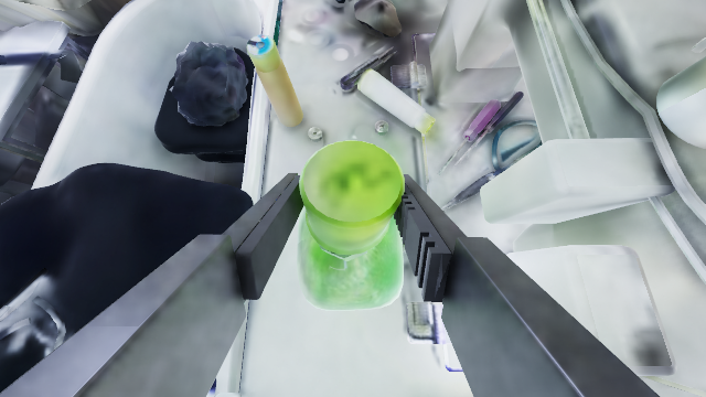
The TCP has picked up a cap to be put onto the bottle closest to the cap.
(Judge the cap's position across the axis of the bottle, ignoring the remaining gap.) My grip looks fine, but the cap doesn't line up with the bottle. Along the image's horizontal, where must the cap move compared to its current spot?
To the left of it.
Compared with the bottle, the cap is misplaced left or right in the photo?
Right
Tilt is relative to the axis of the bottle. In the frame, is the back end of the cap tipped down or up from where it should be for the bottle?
up
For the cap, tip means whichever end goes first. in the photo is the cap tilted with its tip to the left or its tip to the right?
left
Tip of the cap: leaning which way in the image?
Left
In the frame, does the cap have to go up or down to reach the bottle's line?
It has to go down in the frame.
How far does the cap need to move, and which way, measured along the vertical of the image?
3.0 mm toward the bottom
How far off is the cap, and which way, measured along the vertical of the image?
3.0 mm toward the top
